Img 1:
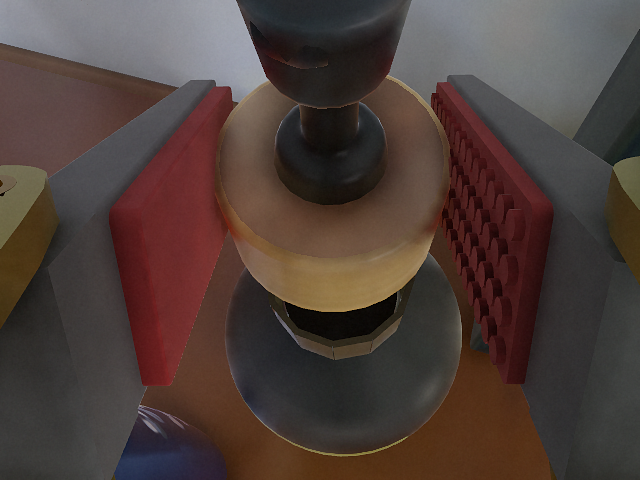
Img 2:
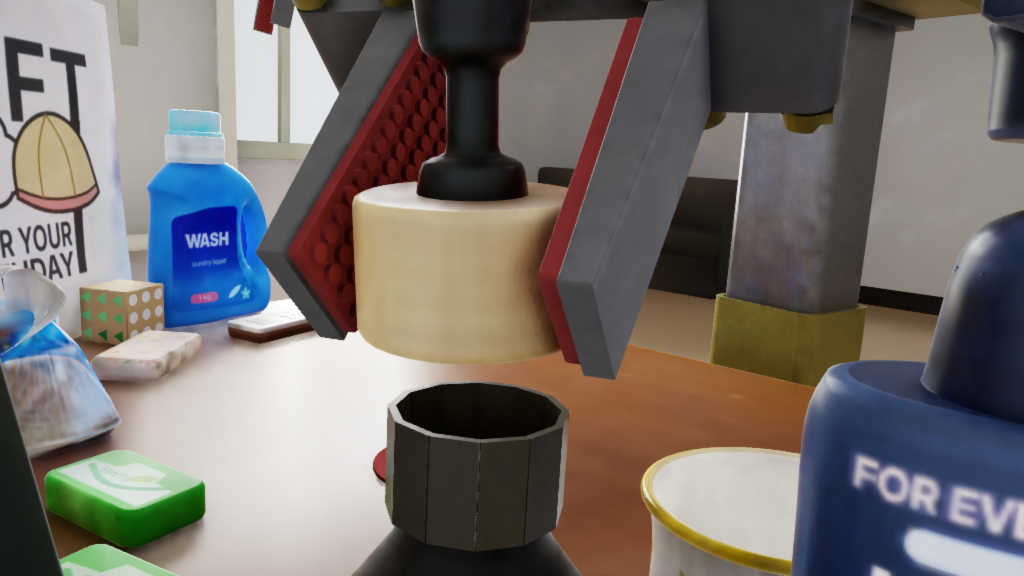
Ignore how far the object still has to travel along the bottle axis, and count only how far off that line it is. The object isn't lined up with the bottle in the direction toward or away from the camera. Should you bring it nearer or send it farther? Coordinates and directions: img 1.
Nearer
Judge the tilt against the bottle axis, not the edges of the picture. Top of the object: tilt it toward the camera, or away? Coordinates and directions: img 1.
Toward
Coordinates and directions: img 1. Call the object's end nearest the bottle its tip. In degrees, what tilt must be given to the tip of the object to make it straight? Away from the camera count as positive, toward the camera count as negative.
+5°
